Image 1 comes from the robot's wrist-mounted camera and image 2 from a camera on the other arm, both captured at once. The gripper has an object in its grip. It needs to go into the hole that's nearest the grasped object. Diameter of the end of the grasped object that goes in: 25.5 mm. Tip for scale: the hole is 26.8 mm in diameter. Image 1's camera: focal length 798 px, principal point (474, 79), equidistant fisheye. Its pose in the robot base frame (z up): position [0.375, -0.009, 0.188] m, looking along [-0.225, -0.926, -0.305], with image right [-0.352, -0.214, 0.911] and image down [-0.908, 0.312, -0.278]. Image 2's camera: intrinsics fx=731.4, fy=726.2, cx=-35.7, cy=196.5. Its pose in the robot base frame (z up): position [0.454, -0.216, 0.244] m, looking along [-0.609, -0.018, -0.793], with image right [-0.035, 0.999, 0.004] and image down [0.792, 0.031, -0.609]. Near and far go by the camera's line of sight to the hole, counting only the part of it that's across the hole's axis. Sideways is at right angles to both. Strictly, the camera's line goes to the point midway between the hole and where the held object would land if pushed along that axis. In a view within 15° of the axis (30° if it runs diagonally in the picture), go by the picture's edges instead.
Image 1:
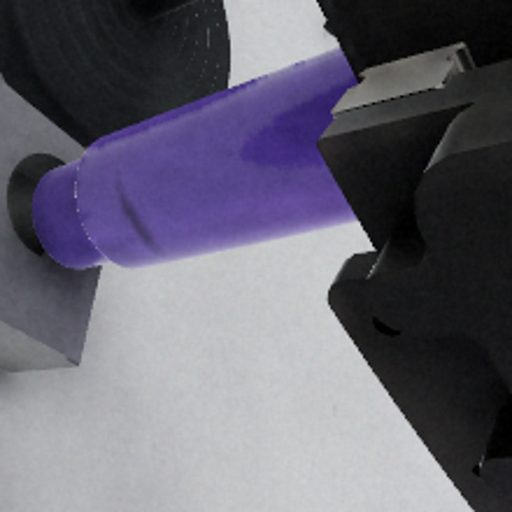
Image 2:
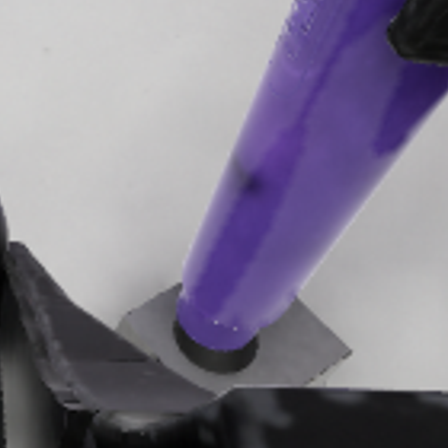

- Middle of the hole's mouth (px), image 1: (49, 206)
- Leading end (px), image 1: (69, 218)
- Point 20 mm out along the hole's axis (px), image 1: (101, 190)
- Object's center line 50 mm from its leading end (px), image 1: (220, 173)
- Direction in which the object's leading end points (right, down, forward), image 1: [-0.91, 0.28, 0.30]
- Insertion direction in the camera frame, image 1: [-0.91, 0.28, 0.30]
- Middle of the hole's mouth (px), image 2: (215, 335)
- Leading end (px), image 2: (215, 316)
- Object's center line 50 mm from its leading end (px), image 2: (266, 227)
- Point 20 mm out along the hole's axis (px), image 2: (233, 304)
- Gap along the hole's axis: 4.3 mm
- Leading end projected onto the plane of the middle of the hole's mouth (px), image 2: (211, 322)
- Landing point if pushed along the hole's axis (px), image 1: (58, 221)
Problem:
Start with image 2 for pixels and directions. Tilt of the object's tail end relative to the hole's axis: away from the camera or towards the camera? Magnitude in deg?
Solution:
0°
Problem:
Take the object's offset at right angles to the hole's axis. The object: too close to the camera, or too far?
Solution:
Too far
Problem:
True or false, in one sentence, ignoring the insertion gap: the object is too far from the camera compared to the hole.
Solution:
True, it is too far from the camera.
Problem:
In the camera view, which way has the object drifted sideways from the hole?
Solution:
To the left
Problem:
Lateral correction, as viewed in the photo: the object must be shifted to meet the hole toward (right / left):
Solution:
Right
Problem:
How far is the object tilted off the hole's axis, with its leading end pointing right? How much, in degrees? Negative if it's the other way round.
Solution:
0
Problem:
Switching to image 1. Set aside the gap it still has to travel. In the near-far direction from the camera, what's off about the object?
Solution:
It's too far from the camera.
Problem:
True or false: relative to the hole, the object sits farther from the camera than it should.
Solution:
True
